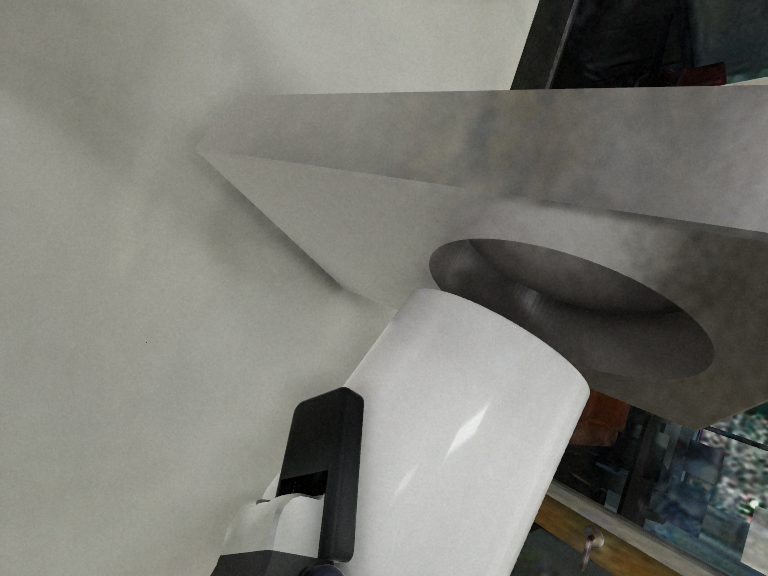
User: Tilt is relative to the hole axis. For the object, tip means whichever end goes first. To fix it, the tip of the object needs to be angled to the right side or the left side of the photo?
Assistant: It needs to be angled to the left side.
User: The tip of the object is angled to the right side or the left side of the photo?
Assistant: It is angled to the right side.
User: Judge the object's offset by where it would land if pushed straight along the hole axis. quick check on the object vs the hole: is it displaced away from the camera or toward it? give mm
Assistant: away from the camera, 26 mm
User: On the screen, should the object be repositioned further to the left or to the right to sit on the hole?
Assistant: It should be repositioned further to the right.
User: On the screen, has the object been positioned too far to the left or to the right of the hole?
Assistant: It has been positioned too far to the left.
